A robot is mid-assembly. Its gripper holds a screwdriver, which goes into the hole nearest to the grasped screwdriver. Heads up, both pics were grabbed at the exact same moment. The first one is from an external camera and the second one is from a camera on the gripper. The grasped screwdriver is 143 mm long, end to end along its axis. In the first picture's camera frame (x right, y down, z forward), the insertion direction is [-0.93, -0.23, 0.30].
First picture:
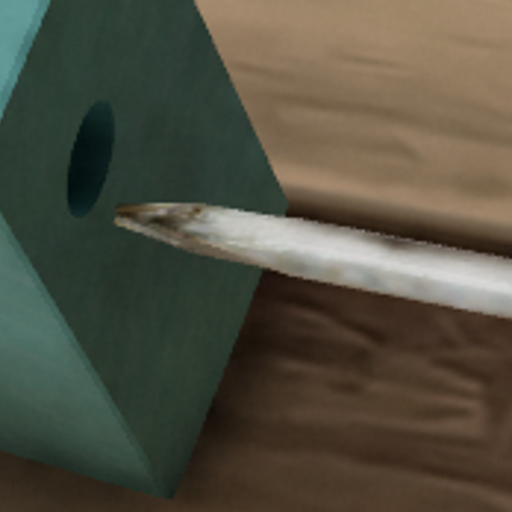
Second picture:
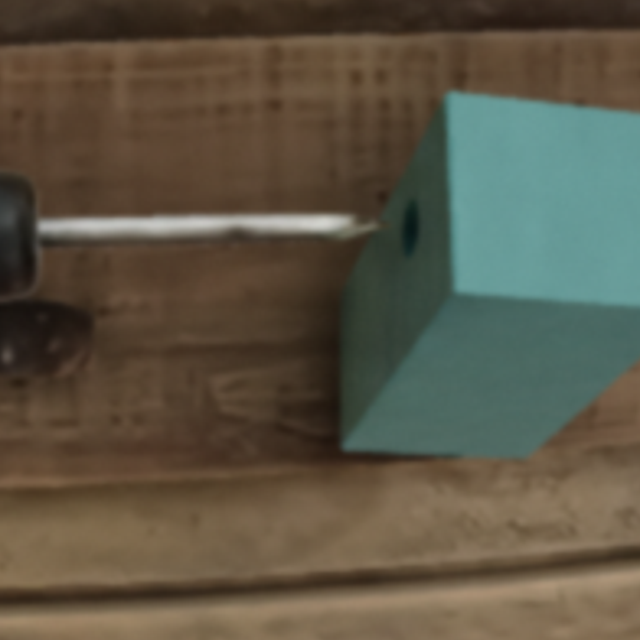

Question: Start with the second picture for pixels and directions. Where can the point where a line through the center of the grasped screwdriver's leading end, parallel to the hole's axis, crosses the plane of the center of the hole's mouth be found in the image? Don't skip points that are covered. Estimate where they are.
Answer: x=403, y=226
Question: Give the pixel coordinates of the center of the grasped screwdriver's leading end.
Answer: x=390, y=225
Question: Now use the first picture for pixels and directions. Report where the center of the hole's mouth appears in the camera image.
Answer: x=90, y=159
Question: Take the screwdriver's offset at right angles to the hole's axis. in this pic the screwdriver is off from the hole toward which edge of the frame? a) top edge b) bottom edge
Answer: b
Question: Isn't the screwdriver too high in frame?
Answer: No
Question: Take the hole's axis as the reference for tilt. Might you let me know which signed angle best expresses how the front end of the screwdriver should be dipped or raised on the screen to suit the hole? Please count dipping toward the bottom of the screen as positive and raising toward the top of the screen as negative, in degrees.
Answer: -4°
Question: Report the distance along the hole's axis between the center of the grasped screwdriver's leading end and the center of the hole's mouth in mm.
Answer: 2.0 mm
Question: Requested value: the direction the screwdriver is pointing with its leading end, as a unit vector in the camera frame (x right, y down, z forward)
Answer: [-0.96, -0.17, 0.22]
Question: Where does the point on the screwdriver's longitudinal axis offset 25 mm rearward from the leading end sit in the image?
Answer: x=415, y=272
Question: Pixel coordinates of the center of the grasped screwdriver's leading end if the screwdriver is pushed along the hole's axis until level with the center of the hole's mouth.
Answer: x=92, y=206
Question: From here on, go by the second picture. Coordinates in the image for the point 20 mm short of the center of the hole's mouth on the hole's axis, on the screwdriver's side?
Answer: x=276, y=216
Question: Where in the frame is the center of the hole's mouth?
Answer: x=410, y=228
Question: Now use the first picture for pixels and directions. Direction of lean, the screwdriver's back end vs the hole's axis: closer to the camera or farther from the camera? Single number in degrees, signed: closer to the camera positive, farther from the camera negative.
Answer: -4
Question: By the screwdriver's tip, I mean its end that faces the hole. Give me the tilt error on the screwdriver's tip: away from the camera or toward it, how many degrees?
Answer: Toward the camera, 4°
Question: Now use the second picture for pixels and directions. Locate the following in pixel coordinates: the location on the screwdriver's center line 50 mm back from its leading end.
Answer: x=53, y=232
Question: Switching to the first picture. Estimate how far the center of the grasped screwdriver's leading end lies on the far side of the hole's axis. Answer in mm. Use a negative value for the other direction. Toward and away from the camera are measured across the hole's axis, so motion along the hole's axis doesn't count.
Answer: 3.4
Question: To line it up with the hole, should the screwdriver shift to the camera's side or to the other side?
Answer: the camera's side
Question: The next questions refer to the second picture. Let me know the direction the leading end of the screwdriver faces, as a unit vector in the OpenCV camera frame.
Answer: [0.99, -0.02, 0.16]
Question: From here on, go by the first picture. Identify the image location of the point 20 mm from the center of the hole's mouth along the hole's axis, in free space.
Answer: x=322, y=222
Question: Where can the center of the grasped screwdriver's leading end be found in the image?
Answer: x=115, y=213
